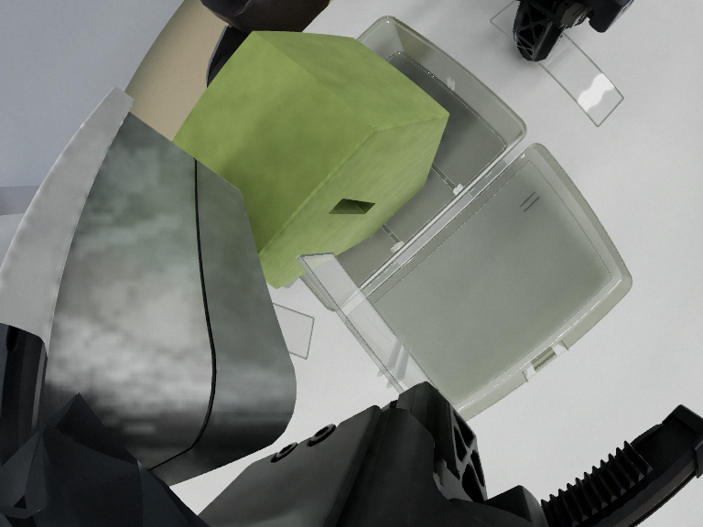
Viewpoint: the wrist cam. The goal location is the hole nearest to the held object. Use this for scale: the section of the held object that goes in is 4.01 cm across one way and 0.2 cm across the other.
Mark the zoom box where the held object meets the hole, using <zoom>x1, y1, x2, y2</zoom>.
<zoom>200, 150, 490, 440</zoom>
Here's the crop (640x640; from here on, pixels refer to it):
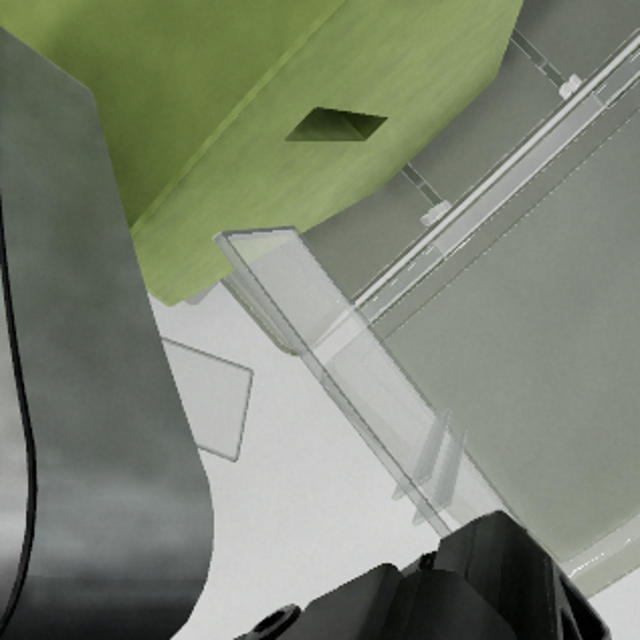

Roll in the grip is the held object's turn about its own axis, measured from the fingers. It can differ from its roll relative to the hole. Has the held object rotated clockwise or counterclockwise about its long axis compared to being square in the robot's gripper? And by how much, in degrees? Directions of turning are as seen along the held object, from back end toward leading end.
Counterclockwise, 0.8°

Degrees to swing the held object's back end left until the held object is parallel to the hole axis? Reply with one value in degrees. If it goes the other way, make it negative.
-4.3

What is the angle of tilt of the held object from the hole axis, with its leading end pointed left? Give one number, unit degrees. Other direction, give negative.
-4.3

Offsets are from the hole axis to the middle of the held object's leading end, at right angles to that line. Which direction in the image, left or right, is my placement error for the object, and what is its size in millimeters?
Left, 24.3 mm

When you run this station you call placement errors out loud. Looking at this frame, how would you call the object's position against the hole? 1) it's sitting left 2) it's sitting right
1

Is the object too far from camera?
Yes

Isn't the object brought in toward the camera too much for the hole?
No

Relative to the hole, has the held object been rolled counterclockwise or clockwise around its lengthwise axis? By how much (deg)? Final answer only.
Clockwise, 6.2°

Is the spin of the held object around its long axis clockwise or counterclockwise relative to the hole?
Clockwise

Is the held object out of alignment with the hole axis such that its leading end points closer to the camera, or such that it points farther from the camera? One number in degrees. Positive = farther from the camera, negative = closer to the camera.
0.5

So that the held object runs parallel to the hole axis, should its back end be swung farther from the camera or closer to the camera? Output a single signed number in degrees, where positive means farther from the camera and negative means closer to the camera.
0.5
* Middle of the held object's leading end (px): (259, 230)
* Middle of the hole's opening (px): (344, 127)
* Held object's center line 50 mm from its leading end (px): (420, 442)
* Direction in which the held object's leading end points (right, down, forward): [-0.60, -0.79, 0.11]
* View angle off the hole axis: 77.2°
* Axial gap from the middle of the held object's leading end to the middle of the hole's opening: 1.8 mm
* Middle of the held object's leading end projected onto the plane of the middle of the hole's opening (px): (253, 223)
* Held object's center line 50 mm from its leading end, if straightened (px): (435, 429)
